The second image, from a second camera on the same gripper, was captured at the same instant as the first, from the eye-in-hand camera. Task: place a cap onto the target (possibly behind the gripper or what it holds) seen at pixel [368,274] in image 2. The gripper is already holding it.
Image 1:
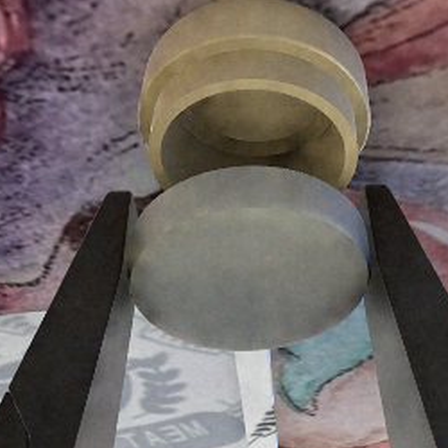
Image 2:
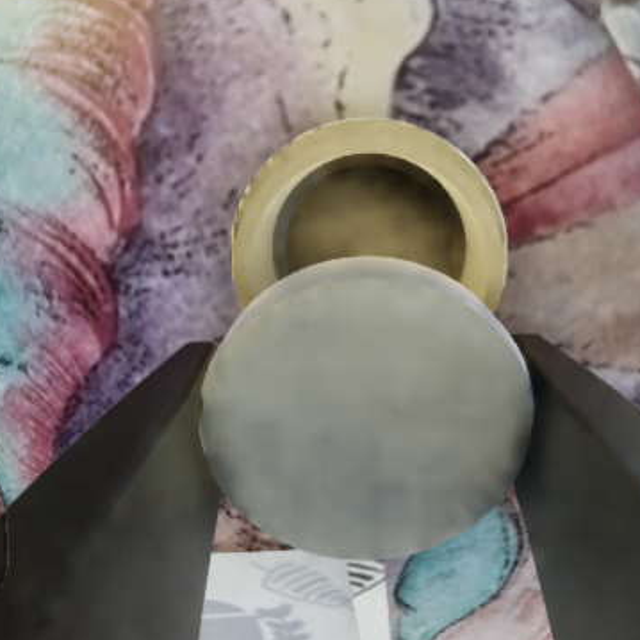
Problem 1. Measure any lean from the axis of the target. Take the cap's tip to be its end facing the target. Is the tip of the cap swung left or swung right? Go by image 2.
It's swung left.
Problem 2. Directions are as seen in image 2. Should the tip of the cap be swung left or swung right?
It should be swung right.
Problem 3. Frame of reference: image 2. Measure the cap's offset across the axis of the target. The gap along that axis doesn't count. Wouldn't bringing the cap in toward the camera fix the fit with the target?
Yes
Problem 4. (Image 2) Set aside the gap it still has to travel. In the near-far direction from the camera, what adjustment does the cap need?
Move it nearer the camera.
